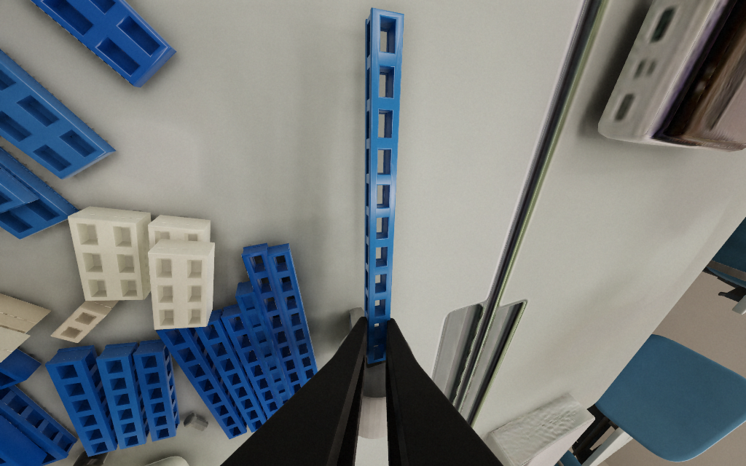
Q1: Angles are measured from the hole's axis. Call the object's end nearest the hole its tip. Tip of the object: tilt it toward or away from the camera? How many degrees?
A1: Away, 7°
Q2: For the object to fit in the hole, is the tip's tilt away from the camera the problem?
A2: No
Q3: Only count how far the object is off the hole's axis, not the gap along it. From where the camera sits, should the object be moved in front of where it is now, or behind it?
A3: behind
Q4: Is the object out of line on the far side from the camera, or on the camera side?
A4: On the camera side, 2.7 mm.
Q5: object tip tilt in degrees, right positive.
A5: 2
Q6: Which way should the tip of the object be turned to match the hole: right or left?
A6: Left
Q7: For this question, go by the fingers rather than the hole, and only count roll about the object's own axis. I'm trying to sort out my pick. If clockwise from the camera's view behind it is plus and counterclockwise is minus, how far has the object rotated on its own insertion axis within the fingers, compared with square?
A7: -19°
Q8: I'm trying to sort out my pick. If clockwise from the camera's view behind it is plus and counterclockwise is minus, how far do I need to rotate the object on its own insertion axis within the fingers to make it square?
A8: 19°
